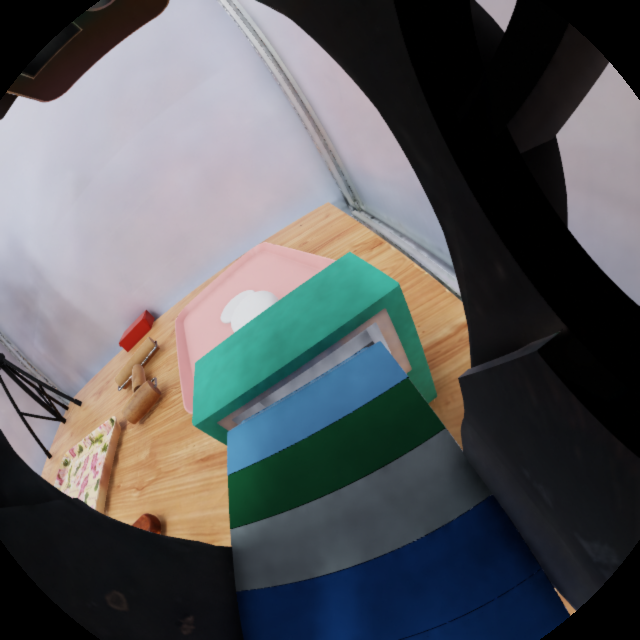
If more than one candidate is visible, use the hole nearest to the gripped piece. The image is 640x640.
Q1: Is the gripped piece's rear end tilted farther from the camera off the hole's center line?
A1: no
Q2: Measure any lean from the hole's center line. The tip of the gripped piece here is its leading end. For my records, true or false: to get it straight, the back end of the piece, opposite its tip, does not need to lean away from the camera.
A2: False
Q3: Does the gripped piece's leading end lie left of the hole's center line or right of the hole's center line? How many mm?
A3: left, 3.0 mm
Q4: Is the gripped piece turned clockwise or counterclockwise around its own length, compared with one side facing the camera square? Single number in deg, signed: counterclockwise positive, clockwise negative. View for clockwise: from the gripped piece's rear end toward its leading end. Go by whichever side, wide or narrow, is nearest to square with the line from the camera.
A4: +19
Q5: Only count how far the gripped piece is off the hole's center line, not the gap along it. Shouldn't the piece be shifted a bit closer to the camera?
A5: No
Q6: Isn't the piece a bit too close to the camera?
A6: Yes
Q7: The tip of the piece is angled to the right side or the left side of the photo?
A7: It is angled to the right side.
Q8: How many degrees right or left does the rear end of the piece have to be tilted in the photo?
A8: 5° right.
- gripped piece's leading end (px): (318, 406)
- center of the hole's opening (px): (322, 397)
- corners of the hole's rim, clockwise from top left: (231, 419), (375, 321), (401, 373), (281, 451)
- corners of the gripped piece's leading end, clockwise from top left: (235, 423), (371, 341), (396, 385), (277, 453)
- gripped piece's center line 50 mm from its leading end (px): (360, 528)
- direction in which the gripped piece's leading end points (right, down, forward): [-0.23, -0.45, 0.86]
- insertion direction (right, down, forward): [-0.33, -0.47, 0.82]
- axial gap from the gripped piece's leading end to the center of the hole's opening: 6.3 mm
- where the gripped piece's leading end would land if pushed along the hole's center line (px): (313, 395)
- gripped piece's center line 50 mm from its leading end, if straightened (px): (376, 524)
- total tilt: 6 degrees
